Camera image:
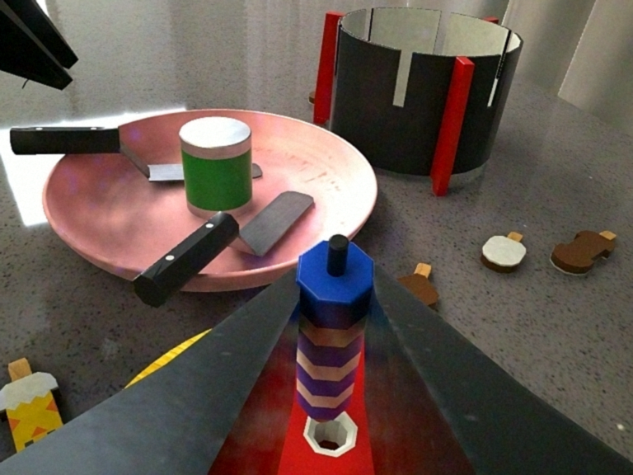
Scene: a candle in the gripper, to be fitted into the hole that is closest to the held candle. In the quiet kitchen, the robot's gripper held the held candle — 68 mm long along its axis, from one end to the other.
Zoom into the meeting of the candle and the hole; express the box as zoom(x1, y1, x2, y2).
zoom(180, 235, 420, 475)
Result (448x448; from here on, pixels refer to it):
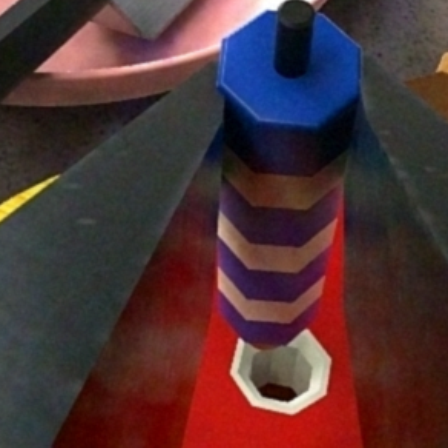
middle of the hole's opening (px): (281, 366)
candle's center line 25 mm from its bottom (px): (272, 249)
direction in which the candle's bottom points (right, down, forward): [-0.03, 0.63, 0.78]
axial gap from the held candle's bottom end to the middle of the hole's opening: 14.1 mm
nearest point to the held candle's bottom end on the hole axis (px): (289, 306)
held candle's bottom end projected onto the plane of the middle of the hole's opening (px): (258, 388)
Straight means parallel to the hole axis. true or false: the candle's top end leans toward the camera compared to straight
true
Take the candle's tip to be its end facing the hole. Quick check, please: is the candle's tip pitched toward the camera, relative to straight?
No
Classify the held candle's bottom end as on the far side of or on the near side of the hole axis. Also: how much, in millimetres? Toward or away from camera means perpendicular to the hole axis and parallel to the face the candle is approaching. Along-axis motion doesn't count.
4.1 mm to the near side
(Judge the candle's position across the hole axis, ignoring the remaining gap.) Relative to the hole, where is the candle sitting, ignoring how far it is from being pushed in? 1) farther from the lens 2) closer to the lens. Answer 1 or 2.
2
